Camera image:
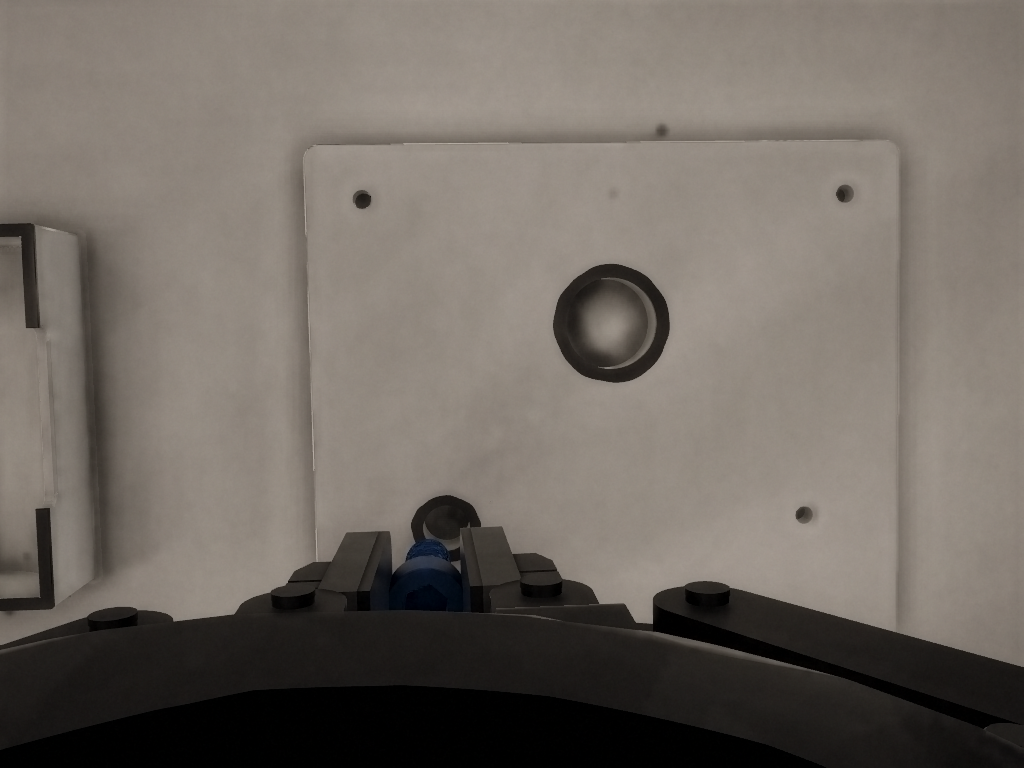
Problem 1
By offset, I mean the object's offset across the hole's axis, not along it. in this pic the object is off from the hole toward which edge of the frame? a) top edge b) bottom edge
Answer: b
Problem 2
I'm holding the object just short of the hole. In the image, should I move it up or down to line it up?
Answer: up
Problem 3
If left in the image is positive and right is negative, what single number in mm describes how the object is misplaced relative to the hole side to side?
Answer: +3.3 mm
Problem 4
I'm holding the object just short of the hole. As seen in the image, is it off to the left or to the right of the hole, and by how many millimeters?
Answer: To the left, 3.3 mm
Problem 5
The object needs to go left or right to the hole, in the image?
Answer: Right
